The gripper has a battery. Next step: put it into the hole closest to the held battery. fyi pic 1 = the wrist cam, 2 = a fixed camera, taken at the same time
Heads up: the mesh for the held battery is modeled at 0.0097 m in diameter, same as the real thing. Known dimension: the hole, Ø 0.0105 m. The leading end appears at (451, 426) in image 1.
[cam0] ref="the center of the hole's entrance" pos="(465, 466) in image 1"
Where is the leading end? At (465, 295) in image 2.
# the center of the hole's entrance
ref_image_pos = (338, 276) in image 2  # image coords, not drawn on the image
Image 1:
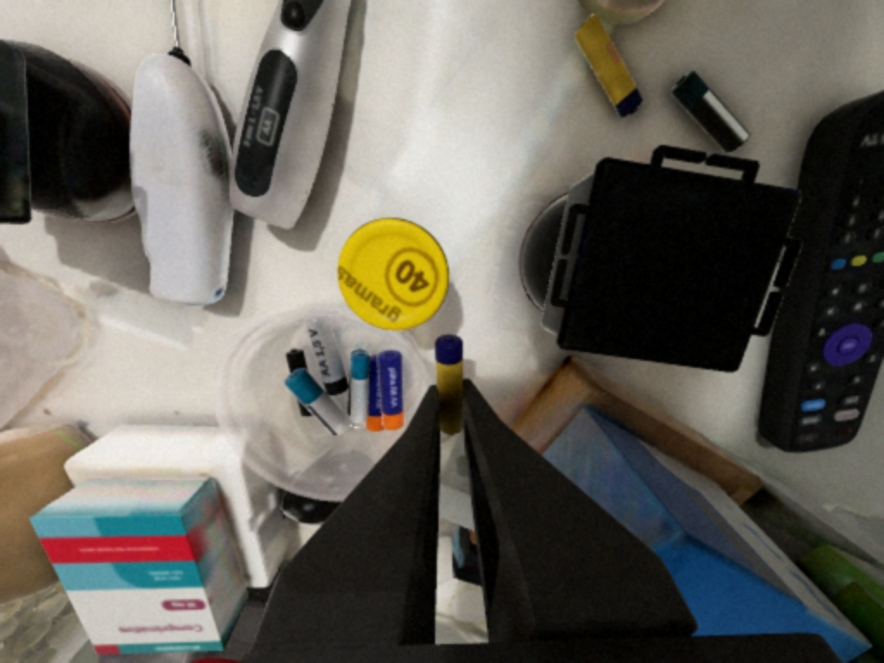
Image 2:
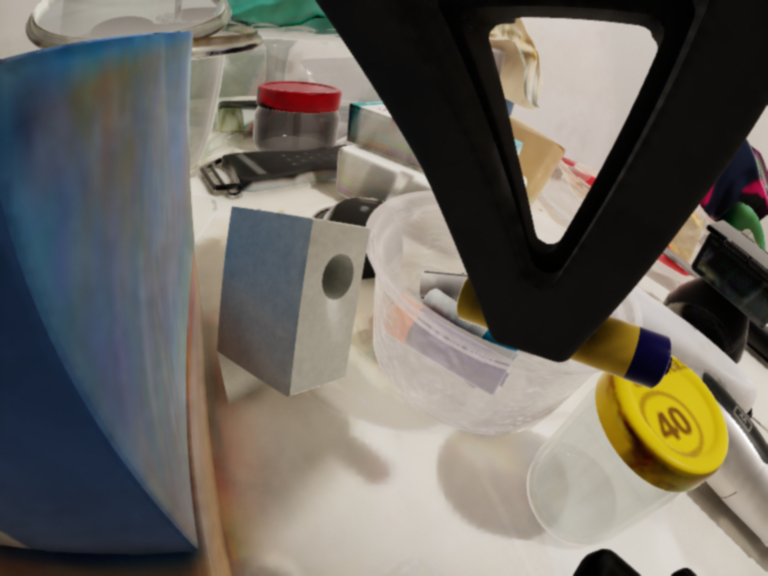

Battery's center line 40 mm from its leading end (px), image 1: (448, 342)
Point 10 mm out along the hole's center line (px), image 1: (465, 452)
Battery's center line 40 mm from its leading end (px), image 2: (659, 362)
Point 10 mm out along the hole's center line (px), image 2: (373, 287)
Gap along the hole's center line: 28.1 mm
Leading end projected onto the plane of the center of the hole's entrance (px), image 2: (355, 266)
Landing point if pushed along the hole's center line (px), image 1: (452, 466)

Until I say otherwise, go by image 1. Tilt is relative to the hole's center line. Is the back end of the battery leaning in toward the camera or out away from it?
away

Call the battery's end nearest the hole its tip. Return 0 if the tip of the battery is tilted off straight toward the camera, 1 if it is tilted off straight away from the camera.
0
